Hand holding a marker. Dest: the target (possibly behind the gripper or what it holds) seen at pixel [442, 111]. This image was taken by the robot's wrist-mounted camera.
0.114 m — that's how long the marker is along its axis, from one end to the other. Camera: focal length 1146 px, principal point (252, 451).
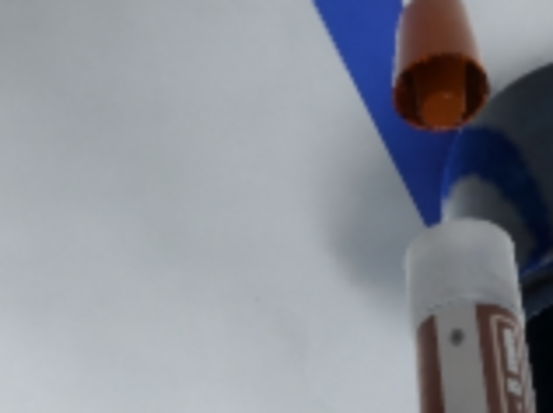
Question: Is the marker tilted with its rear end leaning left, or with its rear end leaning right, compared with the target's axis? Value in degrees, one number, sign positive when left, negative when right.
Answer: -1
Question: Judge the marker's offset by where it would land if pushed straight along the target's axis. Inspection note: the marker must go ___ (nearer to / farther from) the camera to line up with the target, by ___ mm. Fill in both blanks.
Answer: Farther from, 5 mm
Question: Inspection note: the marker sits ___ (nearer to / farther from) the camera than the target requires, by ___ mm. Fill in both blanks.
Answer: Nearer to, 5 mm
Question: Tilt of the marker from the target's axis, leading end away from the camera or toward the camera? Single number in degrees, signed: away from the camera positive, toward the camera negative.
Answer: -5
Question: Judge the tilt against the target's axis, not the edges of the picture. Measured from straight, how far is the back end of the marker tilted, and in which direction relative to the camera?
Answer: 5°, away from the camera
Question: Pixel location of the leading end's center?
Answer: (458, 254)
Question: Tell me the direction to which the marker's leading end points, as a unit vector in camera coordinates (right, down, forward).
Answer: [0.00, -0.86, 0.51]
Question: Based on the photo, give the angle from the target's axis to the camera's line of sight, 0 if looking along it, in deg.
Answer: 39 deg
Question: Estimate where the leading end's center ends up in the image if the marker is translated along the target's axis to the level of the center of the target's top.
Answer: (442, 91)
